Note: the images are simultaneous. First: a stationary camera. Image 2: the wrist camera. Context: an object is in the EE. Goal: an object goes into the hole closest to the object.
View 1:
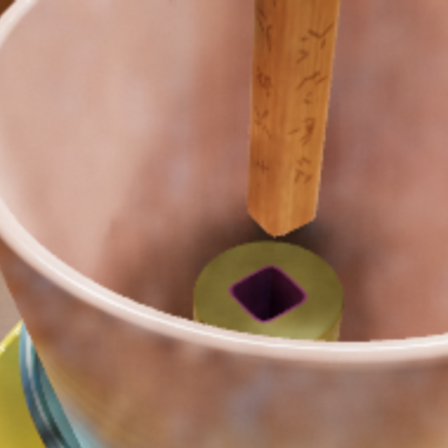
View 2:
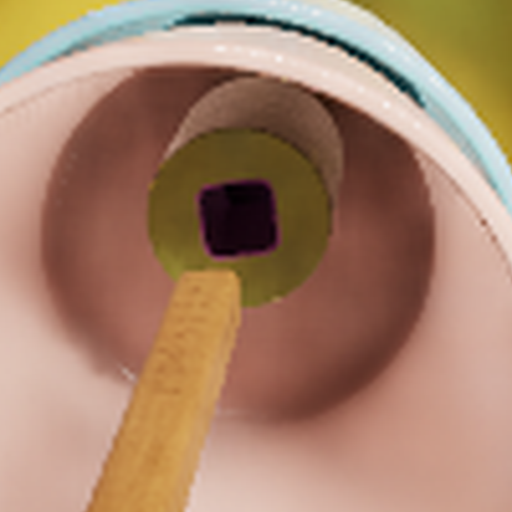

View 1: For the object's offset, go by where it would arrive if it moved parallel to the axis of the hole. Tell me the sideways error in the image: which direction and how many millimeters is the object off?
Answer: Right, 1.0 mm
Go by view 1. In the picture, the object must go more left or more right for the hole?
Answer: More left
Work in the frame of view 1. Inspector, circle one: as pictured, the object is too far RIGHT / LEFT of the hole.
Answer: Right
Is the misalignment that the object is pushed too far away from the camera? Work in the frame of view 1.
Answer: No
